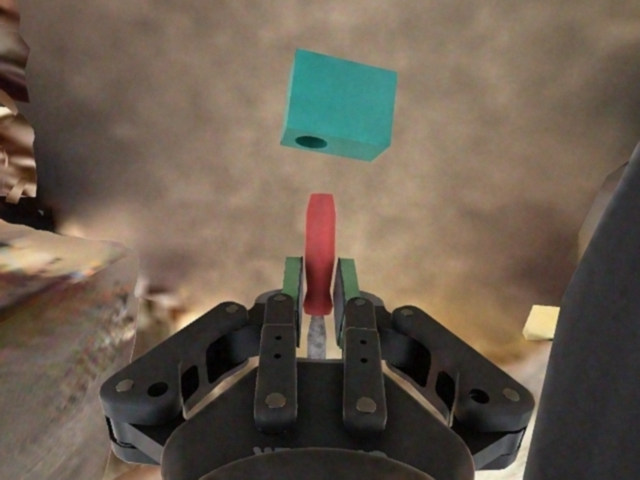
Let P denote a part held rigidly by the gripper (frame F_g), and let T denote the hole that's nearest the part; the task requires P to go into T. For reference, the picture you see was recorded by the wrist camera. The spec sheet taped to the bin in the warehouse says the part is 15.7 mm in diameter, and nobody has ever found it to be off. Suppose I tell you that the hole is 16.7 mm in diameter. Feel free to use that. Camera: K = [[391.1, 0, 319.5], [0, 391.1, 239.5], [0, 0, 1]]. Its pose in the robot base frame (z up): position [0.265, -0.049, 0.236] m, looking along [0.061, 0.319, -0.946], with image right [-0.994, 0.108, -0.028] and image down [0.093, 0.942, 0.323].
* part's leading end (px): [321, 194]
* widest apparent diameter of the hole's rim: 33 px
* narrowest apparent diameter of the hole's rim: 11 px
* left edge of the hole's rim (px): [294, 140]
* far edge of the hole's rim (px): [310, 148]
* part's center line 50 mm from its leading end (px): [318, 290]
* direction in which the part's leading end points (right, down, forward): [0.03, -1.00, -0.01]
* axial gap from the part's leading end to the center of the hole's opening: 0.025 m
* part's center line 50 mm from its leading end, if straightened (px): [310, 290]
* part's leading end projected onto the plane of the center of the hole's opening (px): [327, 148]
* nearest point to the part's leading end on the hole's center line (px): [305, 189]
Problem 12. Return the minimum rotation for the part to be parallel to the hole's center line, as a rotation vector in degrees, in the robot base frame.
[7, 0, -4]
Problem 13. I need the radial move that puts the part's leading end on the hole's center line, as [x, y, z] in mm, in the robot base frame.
[7.7, -4.5, 5.6]
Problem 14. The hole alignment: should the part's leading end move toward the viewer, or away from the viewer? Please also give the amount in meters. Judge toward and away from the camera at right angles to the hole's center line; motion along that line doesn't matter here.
toward, 0.006 m
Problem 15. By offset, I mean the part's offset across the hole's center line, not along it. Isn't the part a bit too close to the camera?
No
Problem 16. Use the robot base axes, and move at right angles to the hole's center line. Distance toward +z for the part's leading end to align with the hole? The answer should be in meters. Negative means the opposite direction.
0.006
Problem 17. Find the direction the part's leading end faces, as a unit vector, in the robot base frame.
[-0.13, -0.94, -0.31]
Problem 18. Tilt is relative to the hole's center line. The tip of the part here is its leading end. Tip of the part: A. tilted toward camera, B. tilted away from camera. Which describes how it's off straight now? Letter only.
A
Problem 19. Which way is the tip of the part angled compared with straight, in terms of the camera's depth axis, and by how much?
Toward the camera, 7°
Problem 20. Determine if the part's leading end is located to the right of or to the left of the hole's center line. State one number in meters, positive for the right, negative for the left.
0.009
